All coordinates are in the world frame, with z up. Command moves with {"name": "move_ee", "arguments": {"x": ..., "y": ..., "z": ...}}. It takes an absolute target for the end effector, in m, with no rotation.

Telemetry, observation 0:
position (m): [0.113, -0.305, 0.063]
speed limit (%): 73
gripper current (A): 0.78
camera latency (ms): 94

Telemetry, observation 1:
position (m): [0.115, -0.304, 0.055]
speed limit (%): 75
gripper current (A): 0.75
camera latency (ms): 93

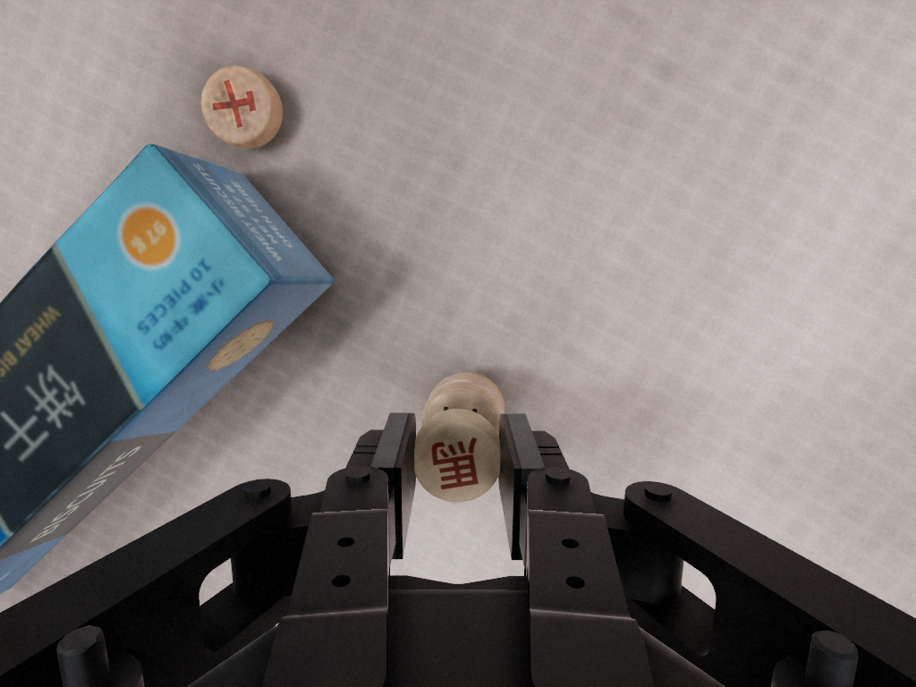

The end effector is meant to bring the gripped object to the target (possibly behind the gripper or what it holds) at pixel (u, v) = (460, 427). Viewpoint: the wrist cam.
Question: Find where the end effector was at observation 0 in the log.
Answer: [0.113, -0.305, 0.063]
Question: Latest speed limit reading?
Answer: 75%
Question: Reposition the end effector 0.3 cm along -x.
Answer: {"name": "move_ee", "arguments": {"x": 0.112, "y": -0.304, "z": 0.055}}
